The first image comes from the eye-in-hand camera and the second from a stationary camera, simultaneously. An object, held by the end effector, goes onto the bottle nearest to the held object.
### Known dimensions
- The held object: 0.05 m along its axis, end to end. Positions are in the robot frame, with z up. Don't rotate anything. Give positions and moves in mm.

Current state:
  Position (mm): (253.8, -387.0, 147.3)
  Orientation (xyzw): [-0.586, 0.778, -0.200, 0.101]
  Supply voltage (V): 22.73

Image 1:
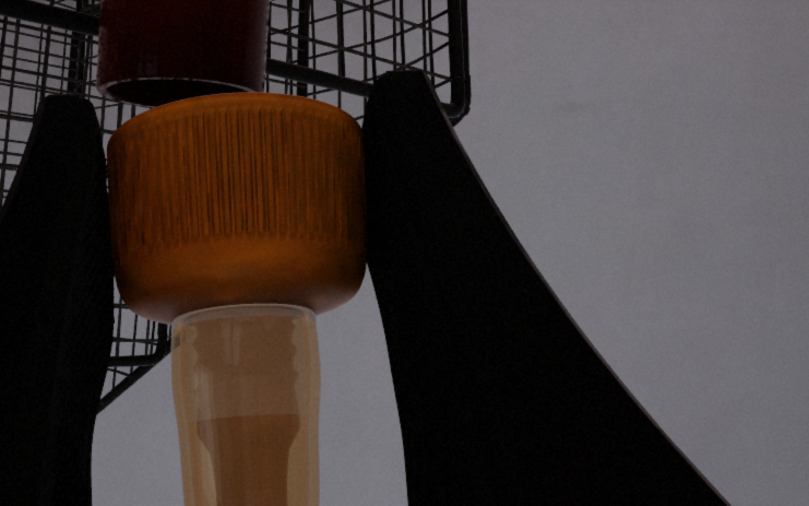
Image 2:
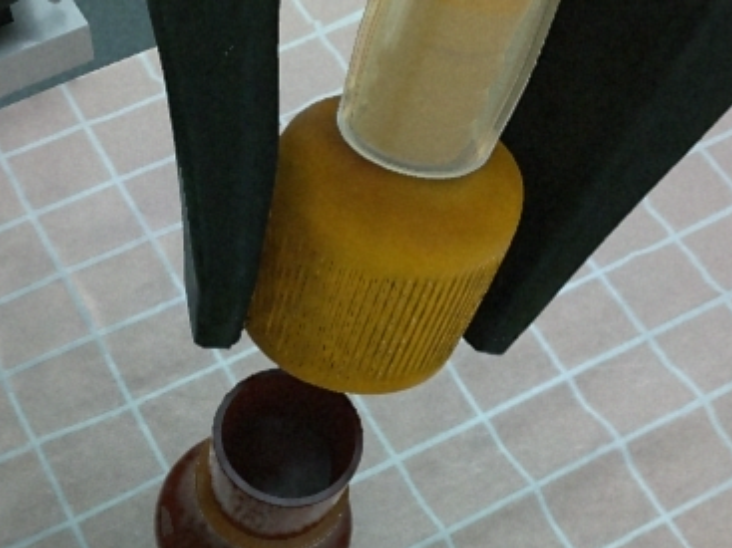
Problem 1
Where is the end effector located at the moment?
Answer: (253.8, -387.0, 147.3)
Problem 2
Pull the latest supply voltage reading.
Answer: 22.73 V
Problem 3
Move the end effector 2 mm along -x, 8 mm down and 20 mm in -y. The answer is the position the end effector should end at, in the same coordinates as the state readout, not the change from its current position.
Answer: (251.8, -407.0, 139.3)
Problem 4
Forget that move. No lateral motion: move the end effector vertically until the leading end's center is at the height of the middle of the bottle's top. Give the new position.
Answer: (253.8, -387.0, 138.4)
